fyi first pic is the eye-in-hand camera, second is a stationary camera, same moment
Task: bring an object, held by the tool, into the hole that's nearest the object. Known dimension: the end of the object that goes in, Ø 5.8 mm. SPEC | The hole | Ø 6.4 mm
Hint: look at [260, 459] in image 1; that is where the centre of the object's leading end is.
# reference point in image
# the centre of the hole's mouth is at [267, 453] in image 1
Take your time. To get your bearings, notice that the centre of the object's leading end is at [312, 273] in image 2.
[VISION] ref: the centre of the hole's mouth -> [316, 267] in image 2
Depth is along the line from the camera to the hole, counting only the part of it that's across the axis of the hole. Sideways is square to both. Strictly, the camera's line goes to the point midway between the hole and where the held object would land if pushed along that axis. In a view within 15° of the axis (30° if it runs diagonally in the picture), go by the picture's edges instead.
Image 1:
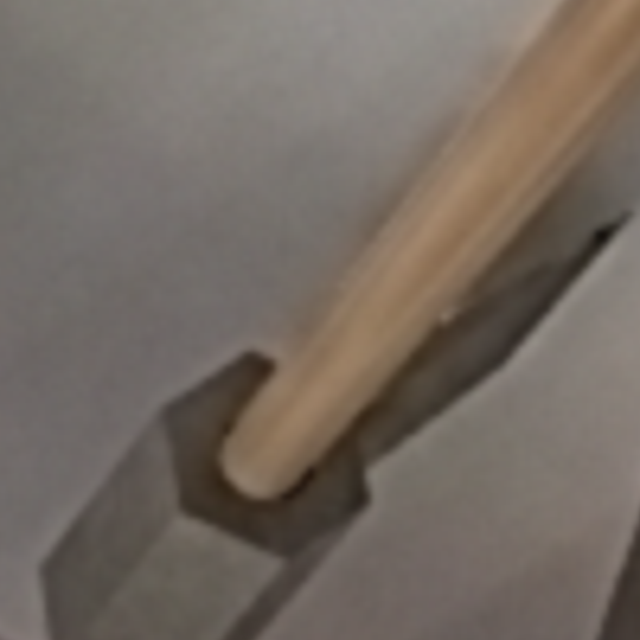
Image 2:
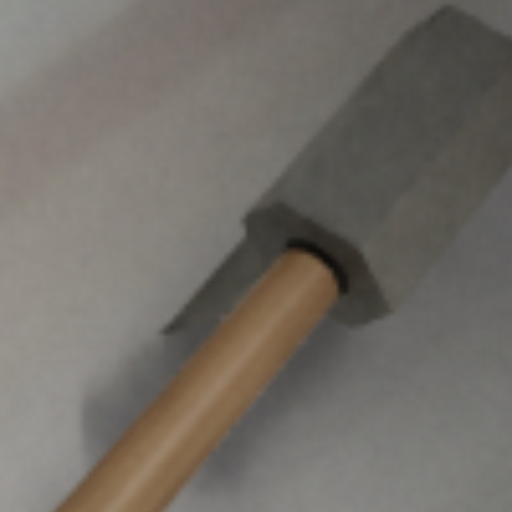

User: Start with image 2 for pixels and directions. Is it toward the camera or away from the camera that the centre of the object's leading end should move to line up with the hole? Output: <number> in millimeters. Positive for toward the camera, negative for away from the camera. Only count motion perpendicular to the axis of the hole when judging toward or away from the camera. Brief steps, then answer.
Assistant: Image 2: leading end at [312, 273], hole at [316, 267]
Image 1: leading end at [260, 459], hole at [267, 453]
Let g be the gap along the axis, d the offset away from image 2's camera, and s the offset to the right in image 2
s ≈ 0.0 mm
In image 2 it looks 0.5 mm out along the axis: 0.9 g + 0.44 d = 0.5
In image 1 it looks -0.6 mm out along the axis: 0.54 g + 0.84 d + 0.05 s = -0.6
Solving: g = 1.3 mm, d = -1.6 mm
So: -1.6
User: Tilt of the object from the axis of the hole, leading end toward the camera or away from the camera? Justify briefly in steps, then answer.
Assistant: If it were straight, the object would be seen about 64° from end-on
It's seen about 60° from end-on
Its back end leans 64 - 60 = 4° toward the camera, so its leading end points away from the camera
So: away
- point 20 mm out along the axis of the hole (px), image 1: [379, 315]
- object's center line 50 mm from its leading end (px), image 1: [532, 128]
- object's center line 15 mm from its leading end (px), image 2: [202, 403]
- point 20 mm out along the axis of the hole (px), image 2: [167, 448]
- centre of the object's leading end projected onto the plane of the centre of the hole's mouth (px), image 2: [322, 261]
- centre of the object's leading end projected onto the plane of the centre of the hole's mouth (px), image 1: [253, 468]
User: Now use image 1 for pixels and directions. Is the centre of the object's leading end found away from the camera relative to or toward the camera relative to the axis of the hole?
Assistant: toward
